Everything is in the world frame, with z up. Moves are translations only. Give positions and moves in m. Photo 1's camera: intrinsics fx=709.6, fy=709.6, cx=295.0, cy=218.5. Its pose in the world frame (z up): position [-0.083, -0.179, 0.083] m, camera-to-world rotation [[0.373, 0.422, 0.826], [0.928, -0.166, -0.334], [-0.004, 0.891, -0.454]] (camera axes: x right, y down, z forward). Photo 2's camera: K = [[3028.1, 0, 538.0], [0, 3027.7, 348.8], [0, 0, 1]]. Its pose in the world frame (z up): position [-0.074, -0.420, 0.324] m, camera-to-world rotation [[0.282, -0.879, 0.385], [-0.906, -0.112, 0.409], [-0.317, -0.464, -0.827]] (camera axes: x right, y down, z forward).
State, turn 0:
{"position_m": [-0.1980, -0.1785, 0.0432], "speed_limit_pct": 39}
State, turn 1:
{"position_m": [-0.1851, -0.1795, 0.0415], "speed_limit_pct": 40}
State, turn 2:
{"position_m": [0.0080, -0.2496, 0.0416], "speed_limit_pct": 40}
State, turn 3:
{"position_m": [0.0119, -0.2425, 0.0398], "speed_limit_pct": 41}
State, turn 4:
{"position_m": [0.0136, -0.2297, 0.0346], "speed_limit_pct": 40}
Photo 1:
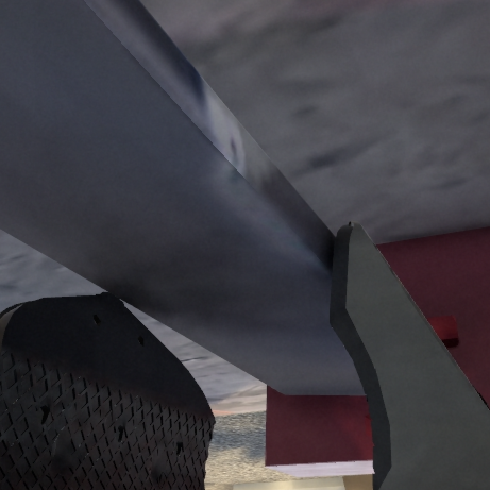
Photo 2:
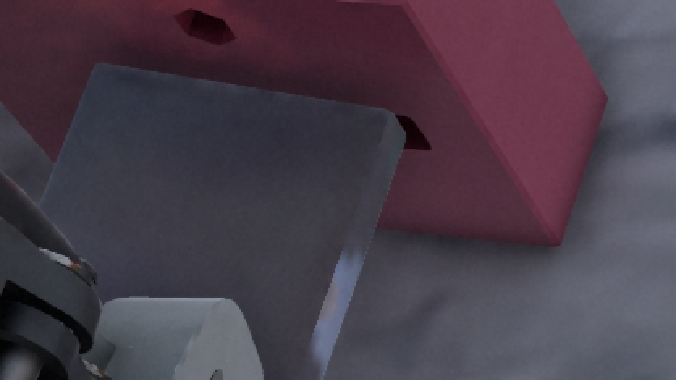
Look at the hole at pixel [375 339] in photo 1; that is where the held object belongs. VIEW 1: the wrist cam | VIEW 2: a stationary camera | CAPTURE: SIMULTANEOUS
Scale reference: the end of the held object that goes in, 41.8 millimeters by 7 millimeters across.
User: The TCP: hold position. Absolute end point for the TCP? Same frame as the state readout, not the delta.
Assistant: [0.0136, -0.2297, 0.0346]
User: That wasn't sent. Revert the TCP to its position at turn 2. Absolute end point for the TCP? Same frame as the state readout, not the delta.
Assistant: [0.0080, -0.2496, 0.0416]
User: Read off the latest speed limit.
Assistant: 40%
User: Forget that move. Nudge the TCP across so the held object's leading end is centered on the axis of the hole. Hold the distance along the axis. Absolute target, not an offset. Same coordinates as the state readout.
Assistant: [0.0136, -0.2265, 0.0228]
